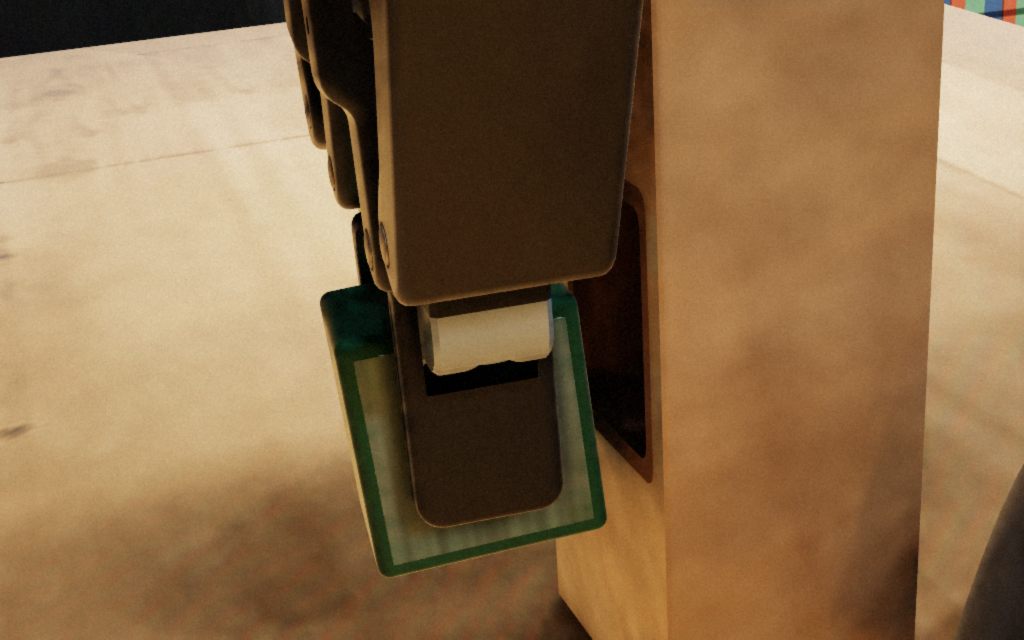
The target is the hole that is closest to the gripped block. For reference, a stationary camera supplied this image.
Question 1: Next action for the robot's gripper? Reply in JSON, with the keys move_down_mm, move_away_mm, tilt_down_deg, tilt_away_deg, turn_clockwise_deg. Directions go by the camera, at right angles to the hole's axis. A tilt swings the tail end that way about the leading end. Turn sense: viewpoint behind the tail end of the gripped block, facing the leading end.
{"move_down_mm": -10.4, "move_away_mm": -5.9, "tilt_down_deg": -1, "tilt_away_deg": -9, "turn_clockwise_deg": 3}

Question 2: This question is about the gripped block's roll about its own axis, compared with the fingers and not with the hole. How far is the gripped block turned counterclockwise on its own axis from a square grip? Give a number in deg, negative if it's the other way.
+1
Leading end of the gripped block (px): x=574, y=384
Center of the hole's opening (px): x=606, y=309
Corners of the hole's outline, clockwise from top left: x=566, y=161, x=638, y=210, x=646, y=463, x=578, y=393
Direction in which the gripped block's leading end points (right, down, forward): [0.97, -0.21, 0.14]
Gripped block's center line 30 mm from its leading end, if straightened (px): x=390, y=424
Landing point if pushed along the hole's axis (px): x=606, y=377
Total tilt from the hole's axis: 9 degrees
